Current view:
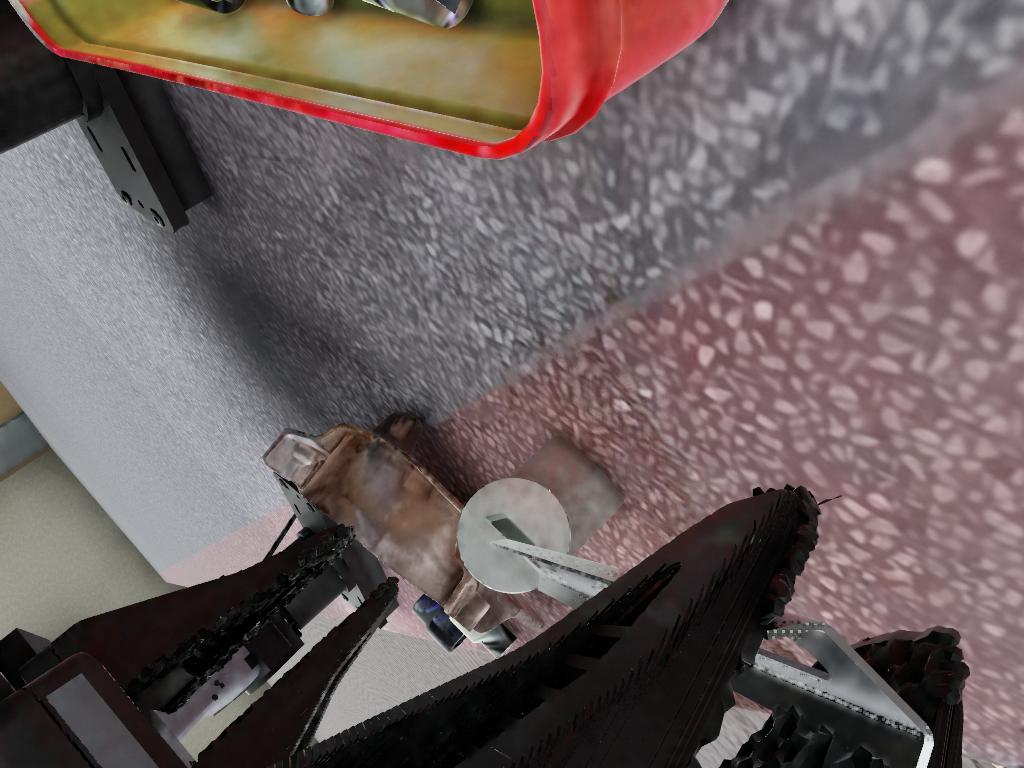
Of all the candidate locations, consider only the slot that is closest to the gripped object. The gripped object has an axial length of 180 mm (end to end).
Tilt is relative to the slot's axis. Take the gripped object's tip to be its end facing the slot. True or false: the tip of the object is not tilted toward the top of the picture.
False
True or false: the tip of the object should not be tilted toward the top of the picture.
True
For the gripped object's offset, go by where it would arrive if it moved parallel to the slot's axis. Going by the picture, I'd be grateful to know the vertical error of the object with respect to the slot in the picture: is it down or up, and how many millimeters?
Down, 9.2 mm
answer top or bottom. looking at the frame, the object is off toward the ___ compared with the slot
bottom
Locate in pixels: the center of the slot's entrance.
[513, 534]
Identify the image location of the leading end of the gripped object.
[519, 560]
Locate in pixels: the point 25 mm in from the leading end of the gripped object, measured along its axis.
[535, 567]
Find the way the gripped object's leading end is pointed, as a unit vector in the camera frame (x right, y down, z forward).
[-0.17, 0.14, 0.97]
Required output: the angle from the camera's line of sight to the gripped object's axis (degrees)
11.1
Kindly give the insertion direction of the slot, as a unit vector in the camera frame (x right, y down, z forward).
[0.06, 0.22, 0.97]
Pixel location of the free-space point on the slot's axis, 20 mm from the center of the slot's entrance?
[510, 531]
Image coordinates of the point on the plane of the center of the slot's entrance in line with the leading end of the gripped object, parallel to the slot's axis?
[523, 561]
